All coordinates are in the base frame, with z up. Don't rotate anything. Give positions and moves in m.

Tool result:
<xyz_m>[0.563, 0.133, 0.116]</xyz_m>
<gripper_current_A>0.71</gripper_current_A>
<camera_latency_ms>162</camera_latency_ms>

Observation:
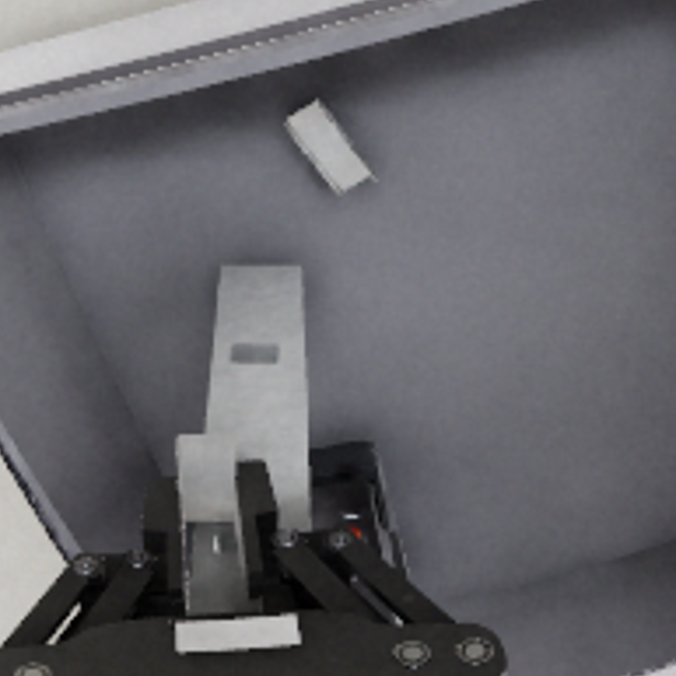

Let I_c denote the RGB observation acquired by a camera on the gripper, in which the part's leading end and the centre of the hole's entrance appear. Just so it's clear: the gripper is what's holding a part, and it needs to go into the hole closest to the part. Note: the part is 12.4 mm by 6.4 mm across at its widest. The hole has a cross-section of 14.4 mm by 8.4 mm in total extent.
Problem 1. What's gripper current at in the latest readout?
0.71 A
